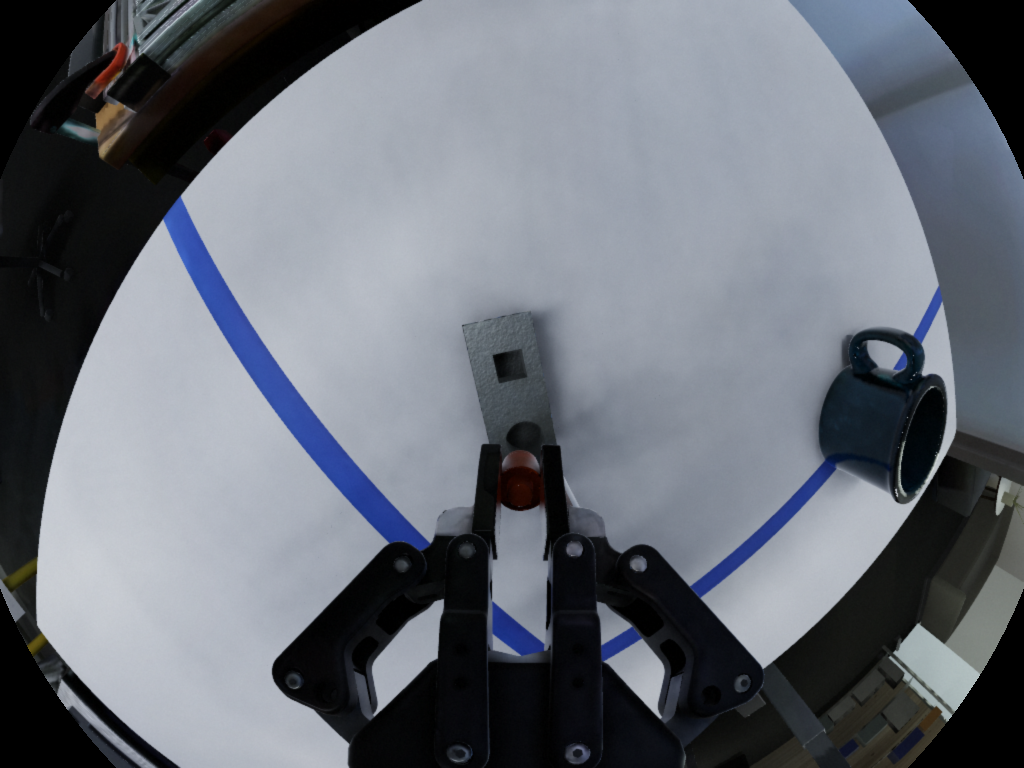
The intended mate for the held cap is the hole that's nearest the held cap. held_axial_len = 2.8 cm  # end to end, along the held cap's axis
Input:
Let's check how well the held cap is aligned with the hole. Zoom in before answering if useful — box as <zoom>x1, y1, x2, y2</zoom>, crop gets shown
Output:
<zoom>440, 380, 570, 510</zoom>
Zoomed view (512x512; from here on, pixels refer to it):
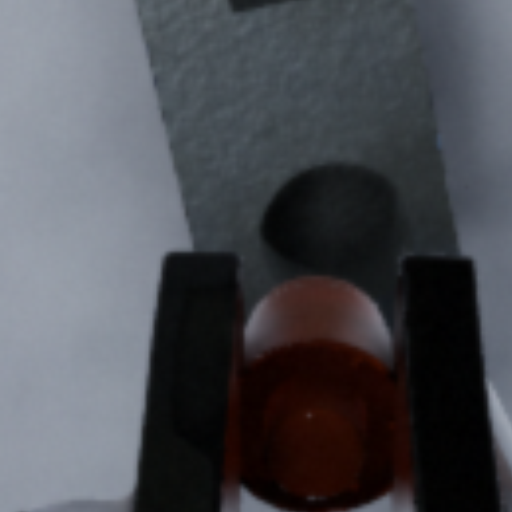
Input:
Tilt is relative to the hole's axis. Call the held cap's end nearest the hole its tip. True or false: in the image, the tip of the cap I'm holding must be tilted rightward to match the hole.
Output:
False
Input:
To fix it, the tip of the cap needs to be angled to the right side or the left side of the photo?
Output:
It needs to be angled to the left side.
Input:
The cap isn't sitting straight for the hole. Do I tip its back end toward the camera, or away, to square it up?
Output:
Away
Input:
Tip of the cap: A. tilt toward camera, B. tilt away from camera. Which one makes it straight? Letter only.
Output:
A
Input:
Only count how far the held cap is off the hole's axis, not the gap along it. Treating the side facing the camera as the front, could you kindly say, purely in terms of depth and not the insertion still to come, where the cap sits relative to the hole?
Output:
In front of it
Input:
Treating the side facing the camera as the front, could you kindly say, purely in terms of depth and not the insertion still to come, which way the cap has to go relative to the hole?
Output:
Toward the back
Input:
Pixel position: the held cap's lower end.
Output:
[316, 340]
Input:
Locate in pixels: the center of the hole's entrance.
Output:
[338, 238]
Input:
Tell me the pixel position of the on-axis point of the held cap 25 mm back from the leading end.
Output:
[315, 440]
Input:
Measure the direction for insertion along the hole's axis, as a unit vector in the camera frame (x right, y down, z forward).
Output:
[-0.07, -0.17, 0.98]
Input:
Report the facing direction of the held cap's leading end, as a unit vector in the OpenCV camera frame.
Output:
[0.02, -0.16, 0.99]
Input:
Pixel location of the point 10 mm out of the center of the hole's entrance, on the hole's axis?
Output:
[347, 262]
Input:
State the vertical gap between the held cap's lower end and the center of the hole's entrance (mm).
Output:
42.0 mm
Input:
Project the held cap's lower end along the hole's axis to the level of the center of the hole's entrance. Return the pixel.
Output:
[286, 221]
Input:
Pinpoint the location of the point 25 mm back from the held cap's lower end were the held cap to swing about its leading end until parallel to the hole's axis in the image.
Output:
[342, 443]
